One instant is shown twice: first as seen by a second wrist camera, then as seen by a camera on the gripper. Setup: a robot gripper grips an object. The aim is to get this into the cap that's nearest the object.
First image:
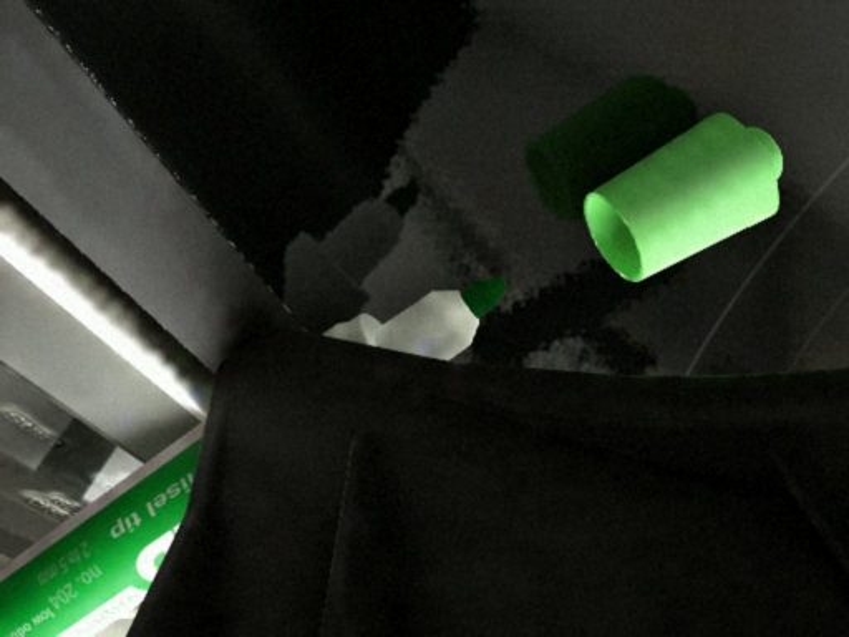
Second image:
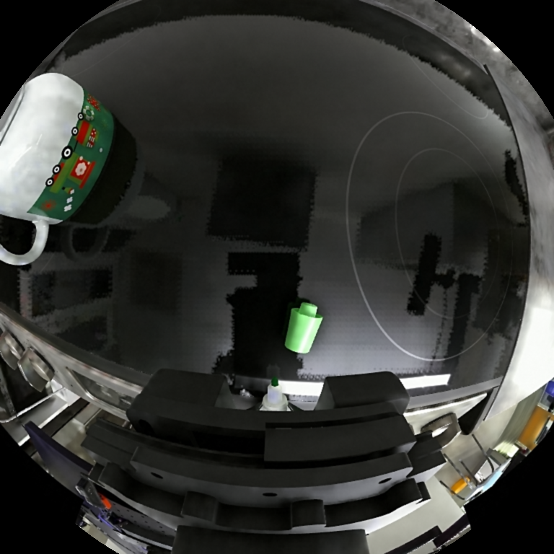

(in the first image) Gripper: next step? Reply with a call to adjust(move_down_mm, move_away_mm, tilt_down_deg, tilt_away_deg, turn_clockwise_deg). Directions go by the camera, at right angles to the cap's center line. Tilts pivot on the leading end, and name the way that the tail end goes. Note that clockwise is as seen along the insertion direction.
adjust(2.3, 10.5, -5, -16, 0)
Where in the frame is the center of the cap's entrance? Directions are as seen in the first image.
(612, 238)
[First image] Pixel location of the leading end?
(504, 280)
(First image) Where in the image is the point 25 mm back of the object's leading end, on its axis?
(361, 381)
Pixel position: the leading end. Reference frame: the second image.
(274, 377)
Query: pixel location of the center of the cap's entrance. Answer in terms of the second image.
(297, 347)
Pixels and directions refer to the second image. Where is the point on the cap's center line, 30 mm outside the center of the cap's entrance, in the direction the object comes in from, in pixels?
(284, 387)
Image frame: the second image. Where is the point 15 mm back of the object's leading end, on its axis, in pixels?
(274, 394)
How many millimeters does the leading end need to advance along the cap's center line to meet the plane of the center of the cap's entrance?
20.4 mm
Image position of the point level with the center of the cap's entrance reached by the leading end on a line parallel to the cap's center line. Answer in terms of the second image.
(283, 348)
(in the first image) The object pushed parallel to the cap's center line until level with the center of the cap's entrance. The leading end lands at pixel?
(629, 210)
